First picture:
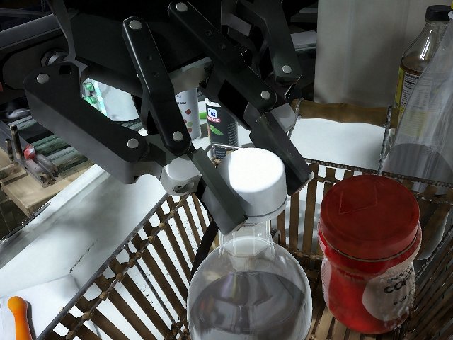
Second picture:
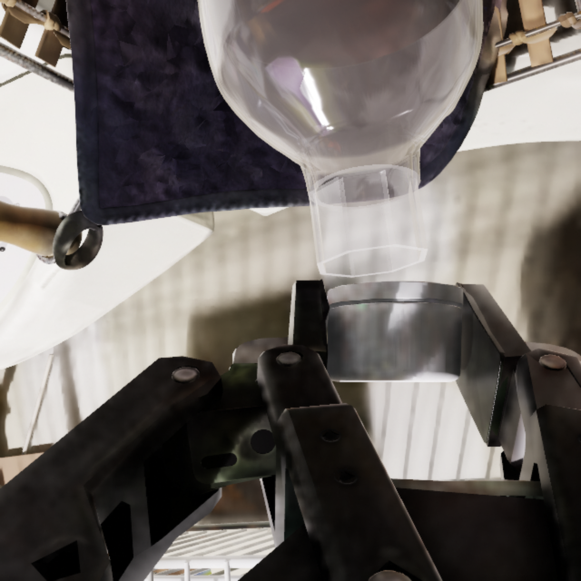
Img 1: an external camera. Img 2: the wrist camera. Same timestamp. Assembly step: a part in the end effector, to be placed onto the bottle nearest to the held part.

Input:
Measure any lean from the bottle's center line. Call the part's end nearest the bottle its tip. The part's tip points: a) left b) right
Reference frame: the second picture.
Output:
b
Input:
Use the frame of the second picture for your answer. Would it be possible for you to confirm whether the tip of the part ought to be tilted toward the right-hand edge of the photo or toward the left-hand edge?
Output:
It ought to be tilted toward the left-hand edge.
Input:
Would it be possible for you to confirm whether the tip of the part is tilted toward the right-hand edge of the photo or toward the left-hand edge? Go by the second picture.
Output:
It is tilted toward the right-hand edge.
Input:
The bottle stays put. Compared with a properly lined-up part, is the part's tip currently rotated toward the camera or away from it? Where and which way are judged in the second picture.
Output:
The tip is rotated 4° toward the camera.
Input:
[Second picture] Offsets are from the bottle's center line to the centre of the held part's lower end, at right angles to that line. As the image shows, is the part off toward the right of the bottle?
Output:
Yes
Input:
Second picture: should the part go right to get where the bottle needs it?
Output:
no
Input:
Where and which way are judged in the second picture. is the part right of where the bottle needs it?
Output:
yes
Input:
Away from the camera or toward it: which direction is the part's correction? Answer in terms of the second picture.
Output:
Toward the camera.
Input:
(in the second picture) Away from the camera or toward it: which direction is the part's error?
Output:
Away from the camera.
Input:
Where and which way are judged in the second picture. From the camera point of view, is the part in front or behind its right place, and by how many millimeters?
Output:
Behind, 2.9 mm
